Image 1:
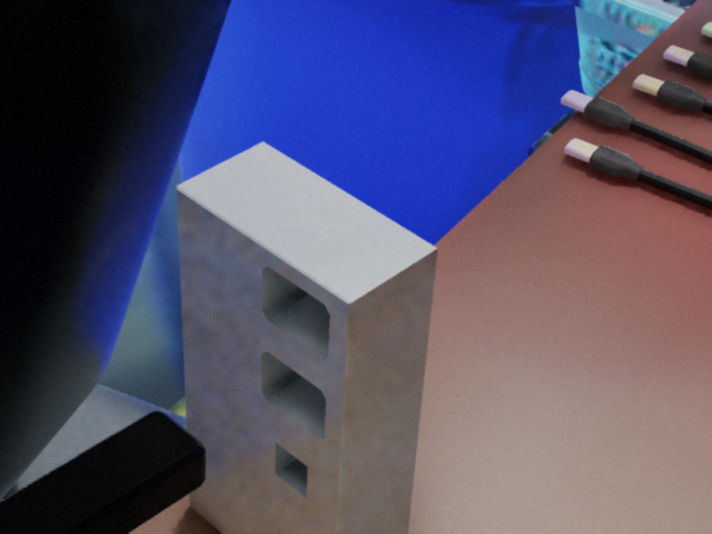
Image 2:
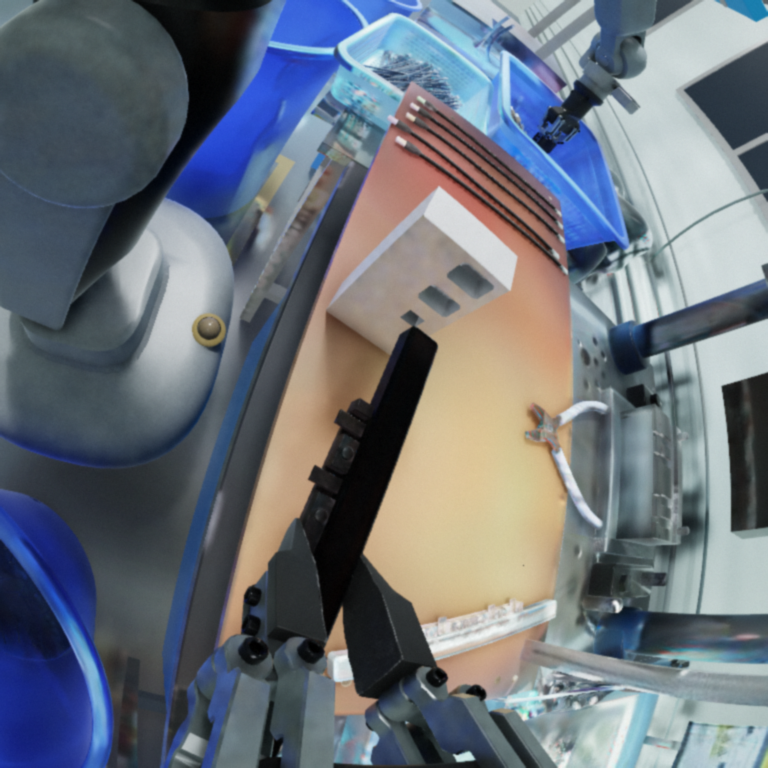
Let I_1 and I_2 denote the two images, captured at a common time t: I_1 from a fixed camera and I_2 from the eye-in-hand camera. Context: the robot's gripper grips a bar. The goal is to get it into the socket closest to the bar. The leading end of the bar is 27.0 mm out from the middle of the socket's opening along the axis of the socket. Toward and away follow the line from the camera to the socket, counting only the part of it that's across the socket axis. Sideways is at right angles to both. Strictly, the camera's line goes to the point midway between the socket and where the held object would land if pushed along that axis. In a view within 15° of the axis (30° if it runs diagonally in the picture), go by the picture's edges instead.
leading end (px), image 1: (184, 443)
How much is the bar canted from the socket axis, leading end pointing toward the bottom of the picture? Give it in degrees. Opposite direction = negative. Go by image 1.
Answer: 1
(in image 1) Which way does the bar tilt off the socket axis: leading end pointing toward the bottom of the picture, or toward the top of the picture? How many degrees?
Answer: 1 degree down
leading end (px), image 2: (420, 337)
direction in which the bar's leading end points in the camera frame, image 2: [0.34, -0.81, 0.48]
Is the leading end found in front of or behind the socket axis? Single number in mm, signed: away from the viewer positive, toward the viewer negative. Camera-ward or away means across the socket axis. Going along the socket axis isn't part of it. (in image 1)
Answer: 0
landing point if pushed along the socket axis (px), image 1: (282, 379)
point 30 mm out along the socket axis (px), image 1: (184, 467)
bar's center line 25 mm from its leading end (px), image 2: (402, 382)
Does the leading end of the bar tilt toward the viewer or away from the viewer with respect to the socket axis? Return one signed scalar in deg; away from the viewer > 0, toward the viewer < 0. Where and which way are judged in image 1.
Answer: 1
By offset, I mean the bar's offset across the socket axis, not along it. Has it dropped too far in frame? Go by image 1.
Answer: No
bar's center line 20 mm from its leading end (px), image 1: (104, 493)
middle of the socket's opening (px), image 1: (292, 395)
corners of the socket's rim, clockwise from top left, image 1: (261, 347), (326, 394), (324, 443), (261, 396)
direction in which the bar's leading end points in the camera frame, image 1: [0.70, -0.41, 0.59]
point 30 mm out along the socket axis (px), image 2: (421, 348)
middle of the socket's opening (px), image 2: (438, 301)
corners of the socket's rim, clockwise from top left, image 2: (415, 295), (433, 283), (462, 307), (444, 318)
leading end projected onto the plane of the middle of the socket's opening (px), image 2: (436, 295)
